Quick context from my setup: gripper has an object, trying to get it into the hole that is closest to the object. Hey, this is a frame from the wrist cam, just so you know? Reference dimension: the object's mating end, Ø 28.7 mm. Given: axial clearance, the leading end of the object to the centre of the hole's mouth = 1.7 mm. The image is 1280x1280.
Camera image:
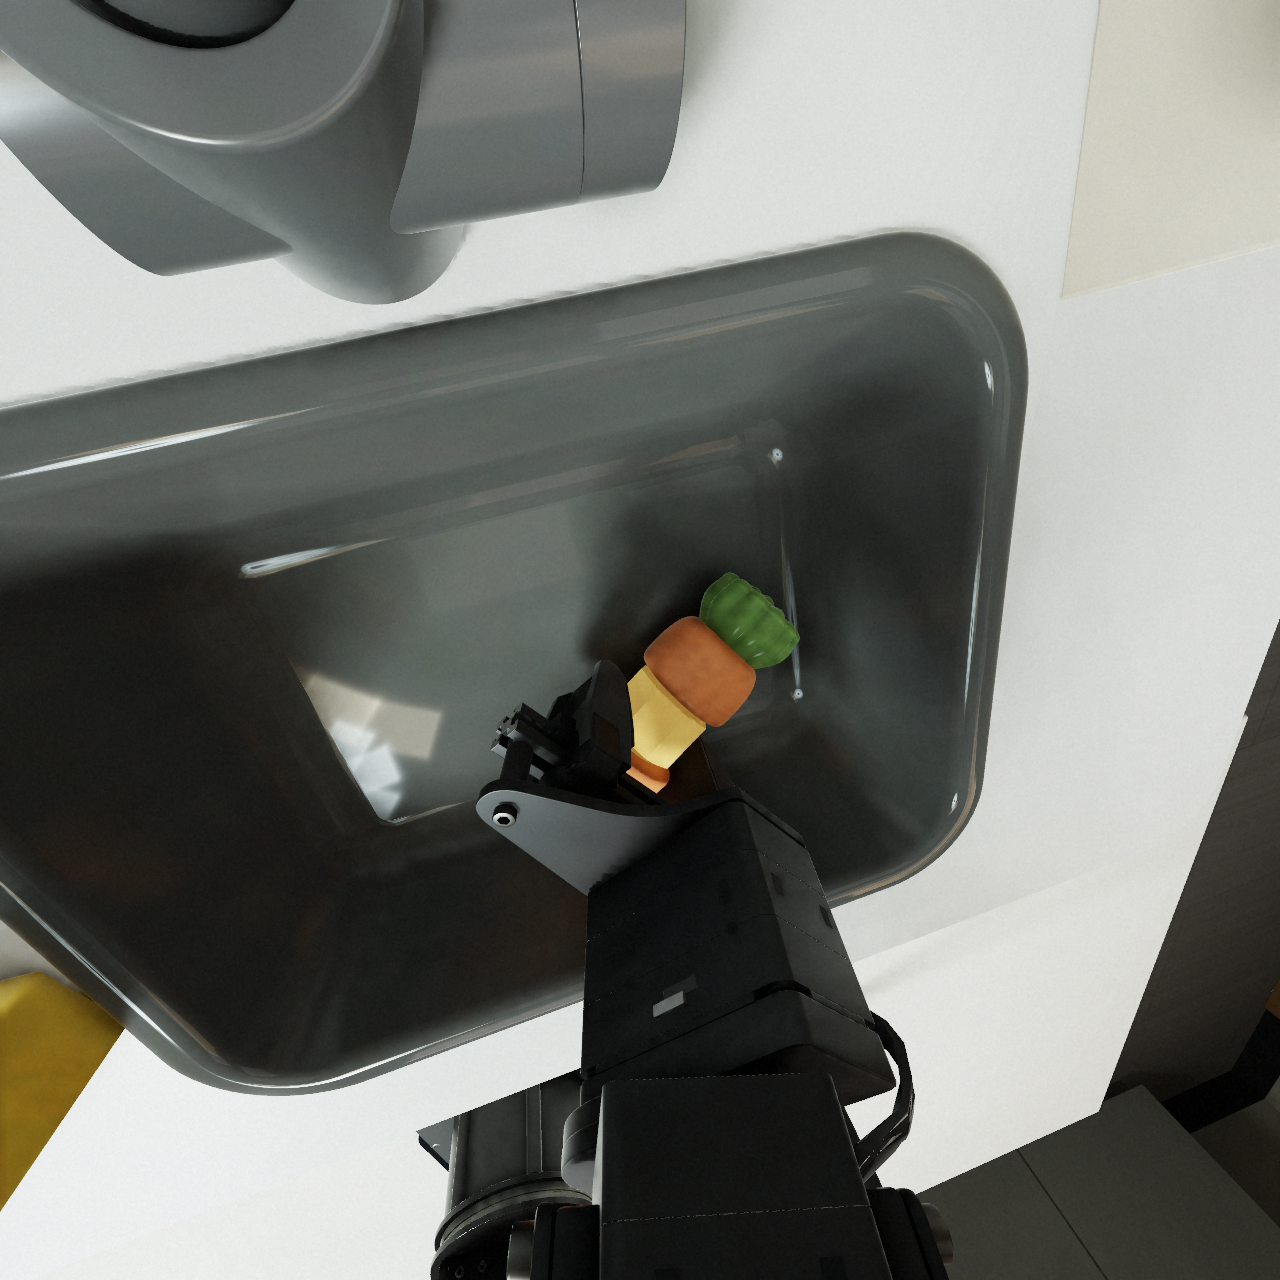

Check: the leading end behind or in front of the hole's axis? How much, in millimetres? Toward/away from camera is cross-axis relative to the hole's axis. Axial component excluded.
Can't tell exactly from this view: probably between 10.0 mm in front and 0.0 mm. A closer look or another angle would help.
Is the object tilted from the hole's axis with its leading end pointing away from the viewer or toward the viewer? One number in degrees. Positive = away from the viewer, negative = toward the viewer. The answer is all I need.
0
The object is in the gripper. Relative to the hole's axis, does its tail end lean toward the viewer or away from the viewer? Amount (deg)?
0 degrees
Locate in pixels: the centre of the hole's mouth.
(679, 691)
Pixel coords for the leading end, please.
(674, 695)
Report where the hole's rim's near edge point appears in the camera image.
(674, 697)
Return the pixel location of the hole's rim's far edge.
(683, 687)
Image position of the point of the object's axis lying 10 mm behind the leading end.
(654, 716)
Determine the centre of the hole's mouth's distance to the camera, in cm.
16.8 cm
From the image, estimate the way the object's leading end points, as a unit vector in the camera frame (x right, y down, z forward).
[0.67, -0.74, -0.12]
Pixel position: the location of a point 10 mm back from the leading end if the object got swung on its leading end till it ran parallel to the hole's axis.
(654, 716)
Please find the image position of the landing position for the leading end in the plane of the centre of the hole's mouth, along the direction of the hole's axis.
(678, 691)
